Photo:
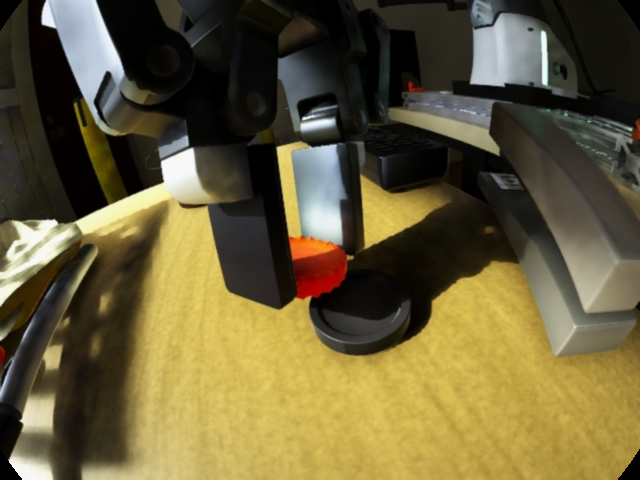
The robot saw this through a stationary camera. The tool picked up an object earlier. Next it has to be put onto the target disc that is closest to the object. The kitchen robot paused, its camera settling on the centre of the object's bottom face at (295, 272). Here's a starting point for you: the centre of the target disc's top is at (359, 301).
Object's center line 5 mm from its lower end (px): (294, 258)
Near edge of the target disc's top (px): (372, 342)
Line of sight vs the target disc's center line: 43.9 deg
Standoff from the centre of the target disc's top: 8.5 mm
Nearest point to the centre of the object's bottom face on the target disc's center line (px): (357, 280)
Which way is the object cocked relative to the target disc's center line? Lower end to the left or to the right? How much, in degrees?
10.0 deg left
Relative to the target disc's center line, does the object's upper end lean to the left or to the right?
Right
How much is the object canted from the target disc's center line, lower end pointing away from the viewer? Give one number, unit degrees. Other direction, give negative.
-9.0
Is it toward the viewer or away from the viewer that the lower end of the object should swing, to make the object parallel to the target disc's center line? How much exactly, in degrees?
9.0 deg away
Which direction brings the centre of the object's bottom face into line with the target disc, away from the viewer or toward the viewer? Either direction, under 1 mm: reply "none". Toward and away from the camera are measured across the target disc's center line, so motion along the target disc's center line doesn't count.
Toward
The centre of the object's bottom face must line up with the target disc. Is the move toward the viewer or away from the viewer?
Toward
